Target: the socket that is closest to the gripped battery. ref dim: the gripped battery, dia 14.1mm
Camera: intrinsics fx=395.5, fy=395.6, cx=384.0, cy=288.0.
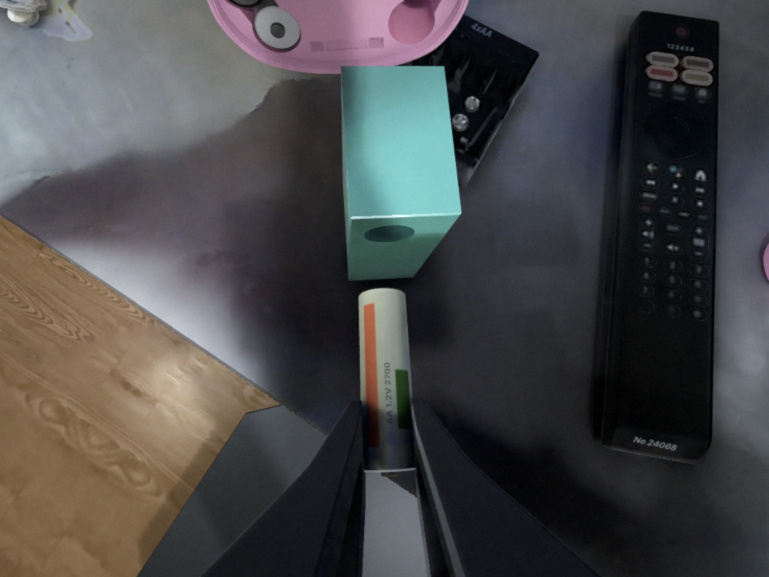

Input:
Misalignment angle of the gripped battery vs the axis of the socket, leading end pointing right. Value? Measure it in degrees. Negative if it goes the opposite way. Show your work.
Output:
Leading end at [381, 294]
50 mm back along its center line: [390, 476]
If it were straight, that would be at [395, 469]
The difference has a component of 4.8 px left
At about 3.72 px/mm, that's 4.8 / 3.72 = 1.3 mm
Its back end leans asin(1.3 / 50) = 1° that way, so its leading end points right
So: 1
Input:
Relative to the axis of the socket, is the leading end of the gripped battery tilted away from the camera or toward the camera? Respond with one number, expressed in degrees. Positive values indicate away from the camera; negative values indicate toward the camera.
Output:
11
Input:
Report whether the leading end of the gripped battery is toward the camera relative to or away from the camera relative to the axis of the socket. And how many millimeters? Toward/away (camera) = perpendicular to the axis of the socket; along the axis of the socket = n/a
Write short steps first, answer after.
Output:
Leading end at [381, 294], socket at [389, 234]
Gap along the axis ≈ 22.9 mm
Pushed straight in, it lands at [376, 222]
Its miss has a component of 12.4 px toward the camera
Scale that way ≈ 1.01 px/mm
Offset = 12.4 / 1.01 = 12.3 mm
So: toward, 12.3 mm
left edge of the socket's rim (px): [363, 236]
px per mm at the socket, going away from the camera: 0.9
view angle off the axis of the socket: 72 degrees
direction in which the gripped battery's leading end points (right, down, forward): [-0.04, -0.93, 0.37]
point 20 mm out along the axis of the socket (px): [393, 291]
